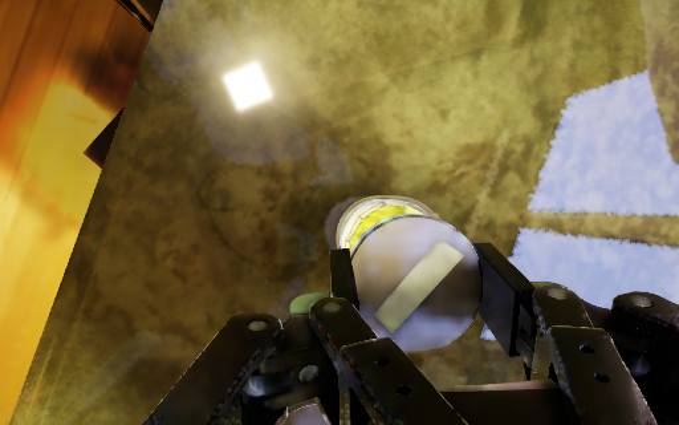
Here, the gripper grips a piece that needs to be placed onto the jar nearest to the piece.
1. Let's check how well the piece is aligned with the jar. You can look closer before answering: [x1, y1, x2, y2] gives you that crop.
[290, 160, 540, 410]
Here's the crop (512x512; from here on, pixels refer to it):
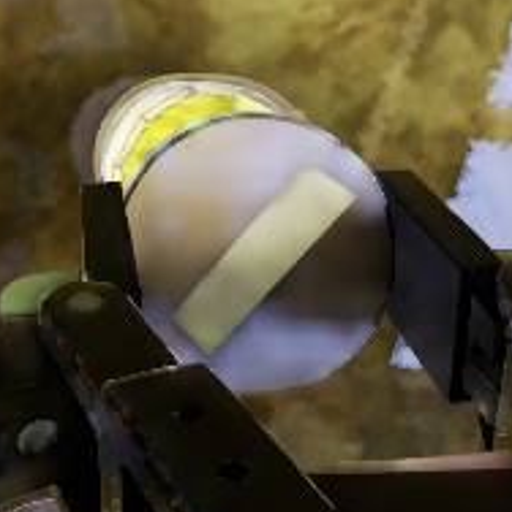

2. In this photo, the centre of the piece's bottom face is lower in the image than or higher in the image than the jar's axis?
lower

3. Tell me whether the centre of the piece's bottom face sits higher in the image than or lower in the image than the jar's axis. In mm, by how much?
lower, 7.8 mm

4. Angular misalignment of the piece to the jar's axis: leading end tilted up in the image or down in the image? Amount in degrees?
down, 2°

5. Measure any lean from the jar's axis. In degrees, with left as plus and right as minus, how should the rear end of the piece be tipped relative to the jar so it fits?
-3°

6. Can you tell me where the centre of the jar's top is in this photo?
(226, 195)

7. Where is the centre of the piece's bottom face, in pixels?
(245, 243)

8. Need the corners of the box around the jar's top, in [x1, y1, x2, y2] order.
[115, 83, 336, 306]

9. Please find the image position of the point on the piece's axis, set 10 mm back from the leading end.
(255, 251)

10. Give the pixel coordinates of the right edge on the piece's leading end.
(379, 242)

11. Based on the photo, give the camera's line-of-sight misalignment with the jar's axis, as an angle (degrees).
13°

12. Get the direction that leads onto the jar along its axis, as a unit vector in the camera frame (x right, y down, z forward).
[-0.07, -0.02, 1.00]

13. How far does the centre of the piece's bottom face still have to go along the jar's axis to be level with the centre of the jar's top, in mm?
Can't tell exactly when looking along the axis: probably 0 to 13 mm. A side view would settle it.

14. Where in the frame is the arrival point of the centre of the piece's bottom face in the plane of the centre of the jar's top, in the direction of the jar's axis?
(240, 239)
